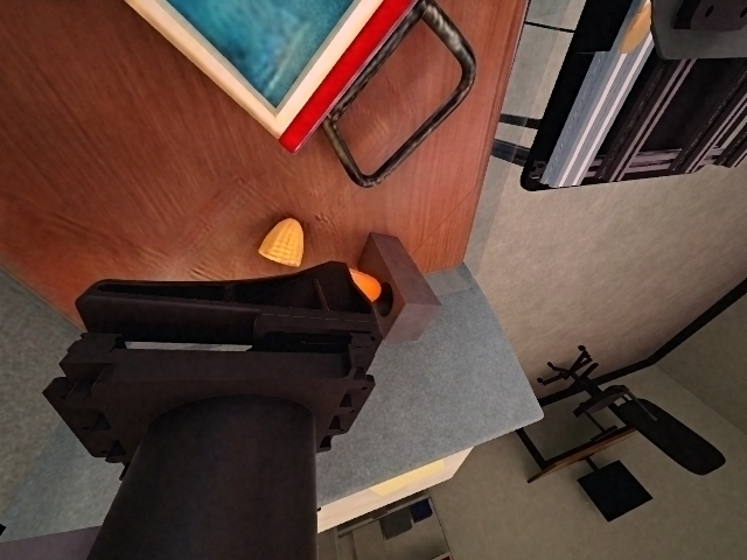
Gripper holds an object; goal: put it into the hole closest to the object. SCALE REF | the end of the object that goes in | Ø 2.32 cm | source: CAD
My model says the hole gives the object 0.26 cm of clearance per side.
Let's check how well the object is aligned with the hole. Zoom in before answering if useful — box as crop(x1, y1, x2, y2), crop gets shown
crop(320, 230, 440, 350)
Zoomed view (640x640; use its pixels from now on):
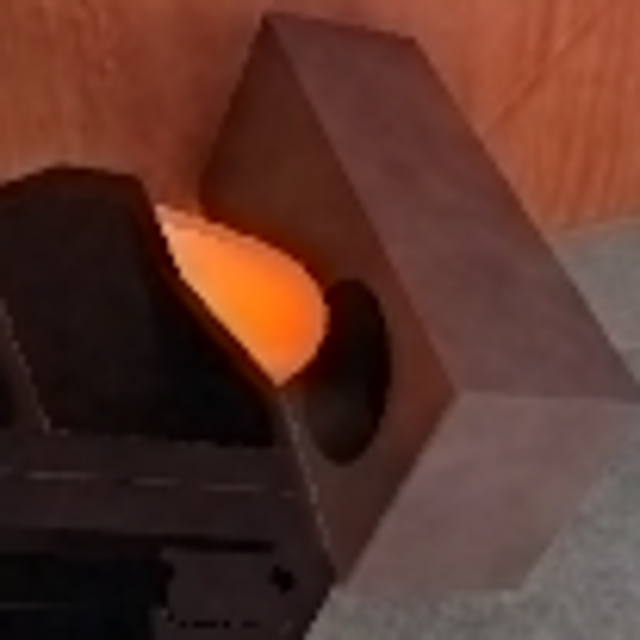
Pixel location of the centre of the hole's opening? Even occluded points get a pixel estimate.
[342, 370]
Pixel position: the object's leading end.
[319, 319]
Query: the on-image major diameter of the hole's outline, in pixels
187 px
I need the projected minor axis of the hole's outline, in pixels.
88 px
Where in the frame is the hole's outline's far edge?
[301, 366]
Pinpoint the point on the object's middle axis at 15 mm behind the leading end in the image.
[231, 316]
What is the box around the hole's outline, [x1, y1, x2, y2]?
[301, 277, 389, 465]
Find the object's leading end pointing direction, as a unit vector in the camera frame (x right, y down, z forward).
[0.89, 0.04, 0.46]
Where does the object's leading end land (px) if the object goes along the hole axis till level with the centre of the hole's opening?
[335, 320]
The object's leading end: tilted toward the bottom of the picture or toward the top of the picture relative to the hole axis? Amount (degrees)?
up, 2.8 deg
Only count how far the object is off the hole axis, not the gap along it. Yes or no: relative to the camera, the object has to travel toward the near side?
Yes
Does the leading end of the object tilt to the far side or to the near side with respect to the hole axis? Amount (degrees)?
far side, 2.2 deg
